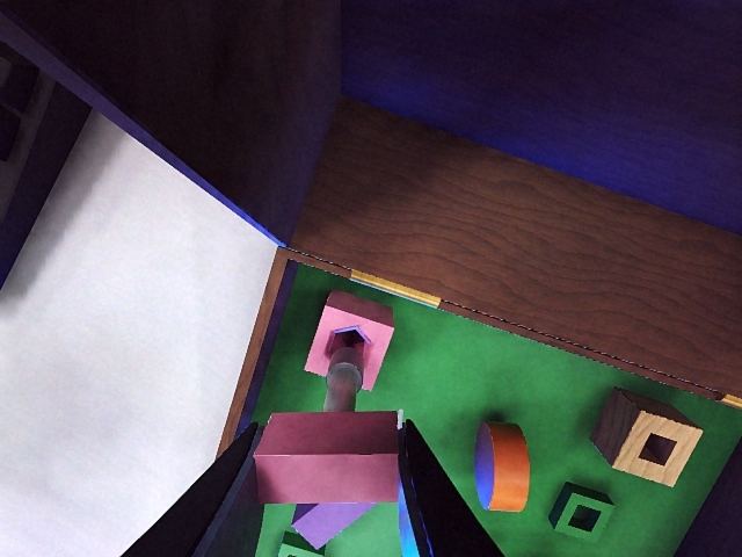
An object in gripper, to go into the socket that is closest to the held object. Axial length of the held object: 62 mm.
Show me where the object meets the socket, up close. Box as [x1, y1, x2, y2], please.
[280, 290, 410, 420]
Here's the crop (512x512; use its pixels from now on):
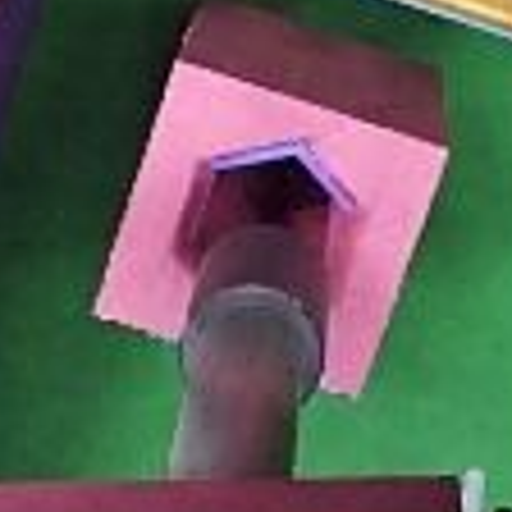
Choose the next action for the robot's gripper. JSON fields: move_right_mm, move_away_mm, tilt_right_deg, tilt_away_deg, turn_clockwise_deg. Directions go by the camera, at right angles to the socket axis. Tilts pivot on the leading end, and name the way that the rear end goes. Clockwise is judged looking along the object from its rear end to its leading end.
{"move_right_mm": -0.3, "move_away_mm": 0.0, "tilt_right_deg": 0, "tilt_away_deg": 1, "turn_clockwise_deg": 0}
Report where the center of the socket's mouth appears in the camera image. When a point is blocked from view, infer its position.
(269, 234)
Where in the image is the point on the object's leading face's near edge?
(274, 223)
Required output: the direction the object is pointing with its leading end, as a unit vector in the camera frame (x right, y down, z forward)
[0.02, -0.21, 0.98]
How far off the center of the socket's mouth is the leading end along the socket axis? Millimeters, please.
11.9 mm
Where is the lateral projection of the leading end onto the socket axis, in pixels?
(259, 285)
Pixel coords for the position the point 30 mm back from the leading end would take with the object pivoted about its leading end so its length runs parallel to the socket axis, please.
(233, 458)
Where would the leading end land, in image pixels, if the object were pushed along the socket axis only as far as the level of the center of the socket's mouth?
(272, 235)
